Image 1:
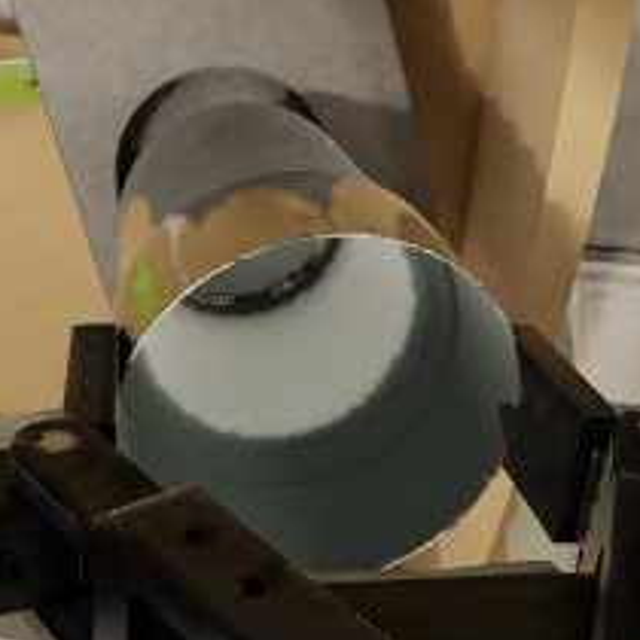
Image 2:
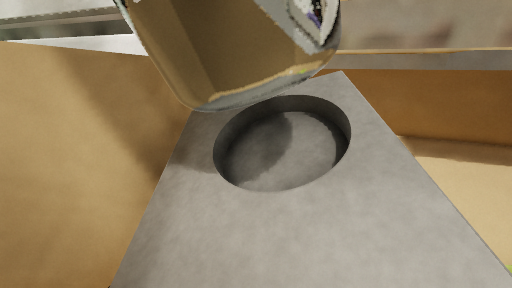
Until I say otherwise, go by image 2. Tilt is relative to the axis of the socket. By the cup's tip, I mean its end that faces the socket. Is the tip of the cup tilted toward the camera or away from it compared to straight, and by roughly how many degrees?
Toward the camera, 10°
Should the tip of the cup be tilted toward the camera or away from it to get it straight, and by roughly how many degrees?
Away from the camera, 10°
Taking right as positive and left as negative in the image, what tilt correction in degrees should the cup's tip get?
-3°
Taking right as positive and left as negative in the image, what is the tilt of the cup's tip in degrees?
3°
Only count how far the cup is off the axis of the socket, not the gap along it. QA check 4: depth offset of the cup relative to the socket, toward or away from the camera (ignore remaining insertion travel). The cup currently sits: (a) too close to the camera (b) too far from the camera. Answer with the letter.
b
